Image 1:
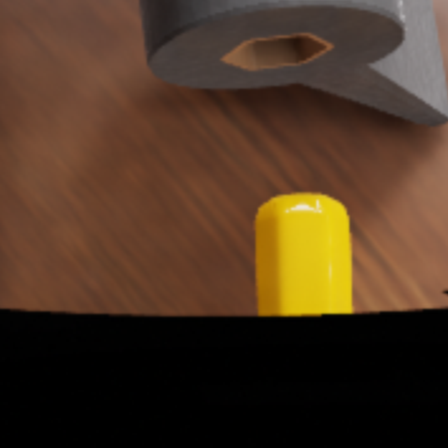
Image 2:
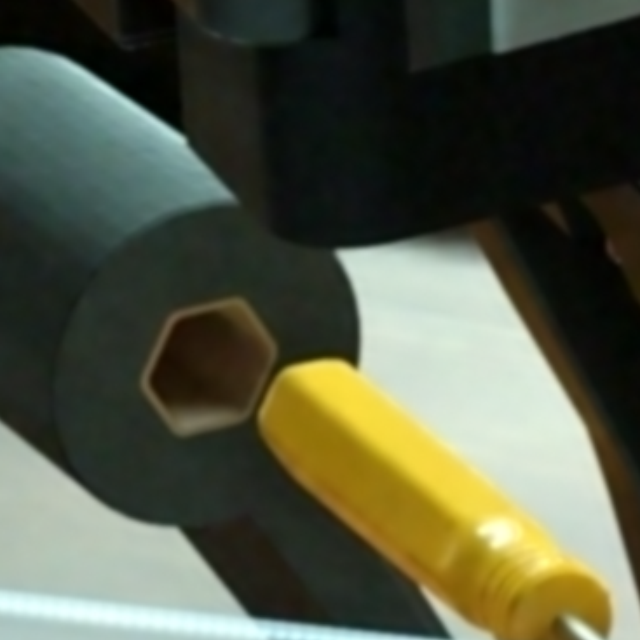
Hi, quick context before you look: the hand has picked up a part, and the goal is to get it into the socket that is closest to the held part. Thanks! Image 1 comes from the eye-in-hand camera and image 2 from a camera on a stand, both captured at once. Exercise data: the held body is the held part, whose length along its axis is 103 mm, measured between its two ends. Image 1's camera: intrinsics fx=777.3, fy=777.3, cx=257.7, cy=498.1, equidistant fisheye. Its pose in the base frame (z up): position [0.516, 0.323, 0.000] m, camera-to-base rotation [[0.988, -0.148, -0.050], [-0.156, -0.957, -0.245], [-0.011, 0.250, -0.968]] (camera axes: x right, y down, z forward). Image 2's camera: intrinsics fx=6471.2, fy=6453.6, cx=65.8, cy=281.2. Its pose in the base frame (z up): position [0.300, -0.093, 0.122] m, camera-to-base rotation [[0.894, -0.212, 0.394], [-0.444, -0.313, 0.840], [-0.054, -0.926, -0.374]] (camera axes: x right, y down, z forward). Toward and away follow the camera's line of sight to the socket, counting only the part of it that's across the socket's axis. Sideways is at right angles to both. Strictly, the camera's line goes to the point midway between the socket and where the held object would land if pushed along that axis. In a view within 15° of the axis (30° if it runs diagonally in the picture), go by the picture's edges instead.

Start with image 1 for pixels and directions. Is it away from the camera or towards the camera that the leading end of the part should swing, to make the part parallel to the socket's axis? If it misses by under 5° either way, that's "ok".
ok

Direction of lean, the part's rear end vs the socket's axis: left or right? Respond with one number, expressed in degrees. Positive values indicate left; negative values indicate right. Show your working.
Leading end at (301, 195)
10 mm back along its center line: (304, 287)
If it were straight, that would be at (313, 287)
The difference has a component of 9.0 px left
At about 9.37 px/mm, that's 9.0 / 9.37 = 1.0 mm
Its rear end leans asin(1.0 / 10) = 6° that way, so its leading end points right
=> 6

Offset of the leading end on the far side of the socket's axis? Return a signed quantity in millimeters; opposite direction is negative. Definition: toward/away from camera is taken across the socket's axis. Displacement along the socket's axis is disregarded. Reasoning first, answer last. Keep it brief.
Image 1: leading end at (301, 195), socket at (277, 52)
Image 2: leading end at (305, 407), socket at (209, 367)
Let g be the gap along the axis, d the offset away from image 1's camera, and s the offset to the right in image 1
s ≈ 0.3 mm
In image 1 it looks 15.7 mm out along the axis: 0.95 g + 0.31 d = 15.7
In image 2 it looks -2.0 mm across the axis (down is positive): 0.67 d - 0.74 s = -2.0
Solving: g = 17.4 mm, d = -2.7 mm
=> -2.7
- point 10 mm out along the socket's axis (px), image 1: (289, 135)
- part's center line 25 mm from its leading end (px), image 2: (422, 506)
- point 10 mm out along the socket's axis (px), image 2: (263, 407)
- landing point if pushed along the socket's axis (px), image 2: (209, 337)
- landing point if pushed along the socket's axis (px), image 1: (279, 45)

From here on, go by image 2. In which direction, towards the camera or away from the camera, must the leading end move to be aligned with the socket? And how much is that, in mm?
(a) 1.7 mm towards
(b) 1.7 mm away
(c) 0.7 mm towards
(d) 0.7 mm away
b

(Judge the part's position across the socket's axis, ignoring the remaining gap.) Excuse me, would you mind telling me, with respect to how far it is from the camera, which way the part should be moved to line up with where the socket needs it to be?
Farther from the camera
